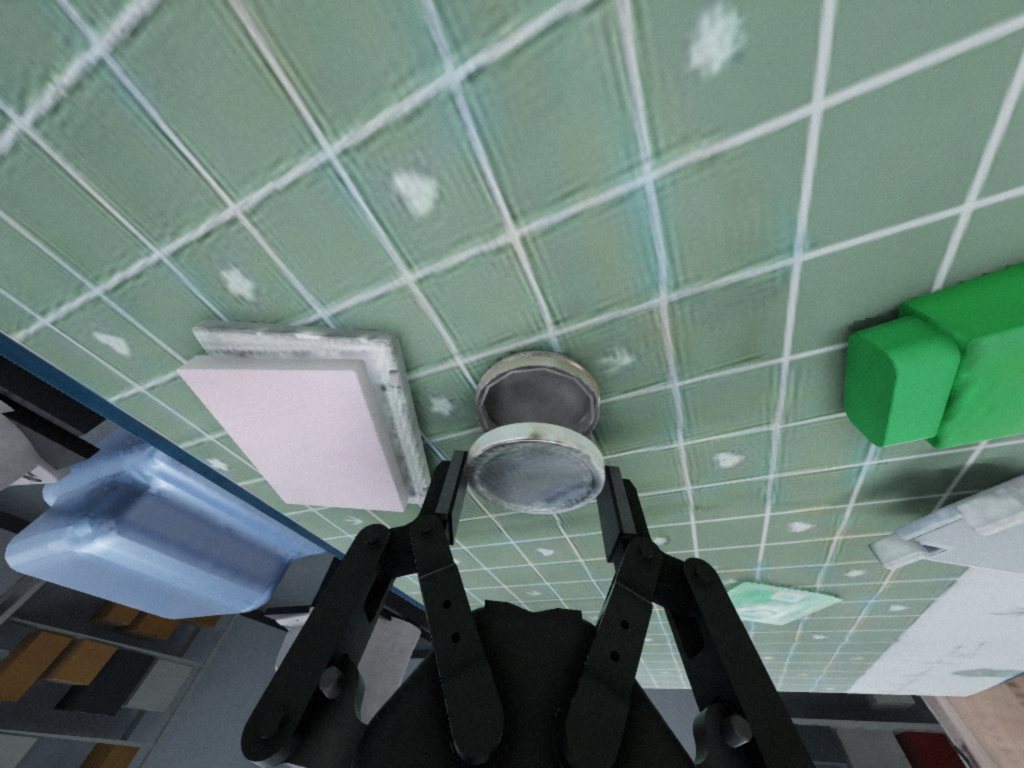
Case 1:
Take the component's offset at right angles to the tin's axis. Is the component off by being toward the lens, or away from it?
Away from the lens, 15.1 mm.

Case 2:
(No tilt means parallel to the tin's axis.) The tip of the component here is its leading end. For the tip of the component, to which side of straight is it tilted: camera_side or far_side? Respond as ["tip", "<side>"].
["tip", "camera_side"]

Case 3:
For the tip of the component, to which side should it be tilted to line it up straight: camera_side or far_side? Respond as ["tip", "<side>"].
["tip", "far_side"]
